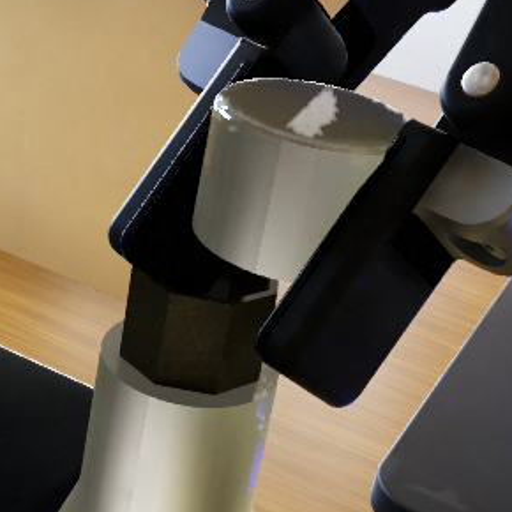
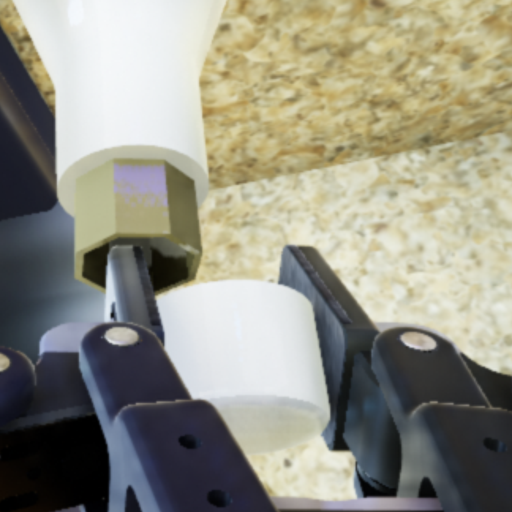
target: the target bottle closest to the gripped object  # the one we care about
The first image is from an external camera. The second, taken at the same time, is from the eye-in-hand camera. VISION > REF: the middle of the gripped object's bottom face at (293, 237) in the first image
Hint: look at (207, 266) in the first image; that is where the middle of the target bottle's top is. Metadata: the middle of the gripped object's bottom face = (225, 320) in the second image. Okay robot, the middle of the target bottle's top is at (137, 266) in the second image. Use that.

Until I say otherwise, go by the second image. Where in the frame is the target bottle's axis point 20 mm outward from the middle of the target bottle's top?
(143, 366)

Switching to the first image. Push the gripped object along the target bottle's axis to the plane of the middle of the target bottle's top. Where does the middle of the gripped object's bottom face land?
(278, 306)

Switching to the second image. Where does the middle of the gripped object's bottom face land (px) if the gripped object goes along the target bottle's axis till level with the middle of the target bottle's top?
(218, 262)

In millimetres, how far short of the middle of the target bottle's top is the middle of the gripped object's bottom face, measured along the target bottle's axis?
12.0 mm

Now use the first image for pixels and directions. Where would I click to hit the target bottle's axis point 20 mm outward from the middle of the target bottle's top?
(228, 151)

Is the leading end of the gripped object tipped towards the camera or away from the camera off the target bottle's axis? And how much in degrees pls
1° away

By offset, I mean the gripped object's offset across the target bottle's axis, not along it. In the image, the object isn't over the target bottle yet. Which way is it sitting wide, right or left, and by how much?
Right, 12.3 mm

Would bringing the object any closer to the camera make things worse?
Yes

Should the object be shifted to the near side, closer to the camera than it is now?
No

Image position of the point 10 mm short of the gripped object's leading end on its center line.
(307, 175)

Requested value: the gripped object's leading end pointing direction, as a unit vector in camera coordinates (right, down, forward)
[-0.18, 0.86, 0.48]

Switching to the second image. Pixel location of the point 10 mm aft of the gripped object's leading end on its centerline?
(232, 374)
